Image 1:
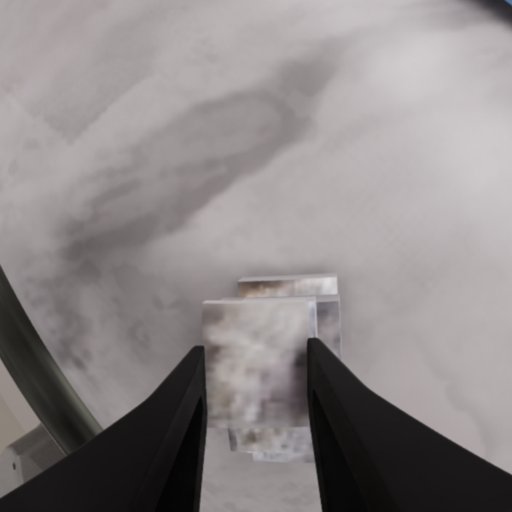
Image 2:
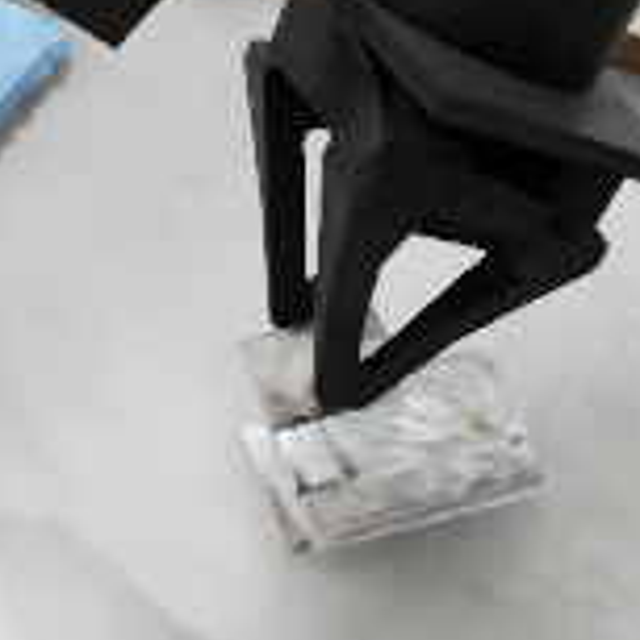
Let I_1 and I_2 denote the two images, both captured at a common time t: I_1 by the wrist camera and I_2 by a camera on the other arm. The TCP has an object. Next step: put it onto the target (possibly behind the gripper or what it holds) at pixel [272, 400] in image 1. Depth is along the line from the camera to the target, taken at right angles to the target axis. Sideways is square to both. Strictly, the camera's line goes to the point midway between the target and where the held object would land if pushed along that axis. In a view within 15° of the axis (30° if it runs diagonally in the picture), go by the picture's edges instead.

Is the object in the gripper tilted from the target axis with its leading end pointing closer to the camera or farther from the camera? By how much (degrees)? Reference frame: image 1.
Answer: Farther, 12.7°
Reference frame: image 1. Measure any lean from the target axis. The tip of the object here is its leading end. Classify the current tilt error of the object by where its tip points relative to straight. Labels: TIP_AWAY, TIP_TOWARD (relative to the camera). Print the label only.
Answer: TIP_AWAY
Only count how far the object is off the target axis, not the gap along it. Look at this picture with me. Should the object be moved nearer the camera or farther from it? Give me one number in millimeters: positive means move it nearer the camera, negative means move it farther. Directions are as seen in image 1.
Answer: -26.2 mm
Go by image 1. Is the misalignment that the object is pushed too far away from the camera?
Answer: No
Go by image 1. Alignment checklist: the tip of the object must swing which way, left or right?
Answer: right
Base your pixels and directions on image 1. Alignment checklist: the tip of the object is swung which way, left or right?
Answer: left
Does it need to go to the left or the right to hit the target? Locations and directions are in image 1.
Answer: right
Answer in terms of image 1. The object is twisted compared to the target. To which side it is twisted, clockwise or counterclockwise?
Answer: Clockwise
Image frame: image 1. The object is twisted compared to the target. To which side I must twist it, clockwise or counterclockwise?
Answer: Counterclockwise
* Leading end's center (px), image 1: (256, 361)
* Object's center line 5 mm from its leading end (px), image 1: (256, 365)
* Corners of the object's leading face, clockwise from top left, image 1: (205, 300), (305, 299), (305, 416), (208, 417)
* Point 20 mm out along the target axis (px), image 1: (261, 426)
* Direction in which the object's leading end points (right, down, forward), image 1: [0.00, 0.19, 0.98]
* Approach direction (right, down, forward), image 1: [0.21, 0.04, 0.98]
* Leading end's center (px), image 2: (325, 377)
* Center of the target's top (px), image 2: (410, 413)
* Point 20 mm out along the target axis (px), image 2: (420, 373)
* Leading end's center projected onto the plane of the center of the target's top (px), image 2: (318, 431)
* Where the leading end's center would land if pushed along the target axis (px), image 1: (271, 333)
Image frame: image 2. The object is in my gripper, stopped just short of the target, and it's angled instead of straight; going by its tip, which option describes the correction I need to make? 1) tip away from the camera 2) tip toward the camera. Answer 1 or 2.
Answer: 1
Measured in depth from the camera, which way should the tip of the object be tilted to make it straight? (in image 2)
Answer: Away from the camera
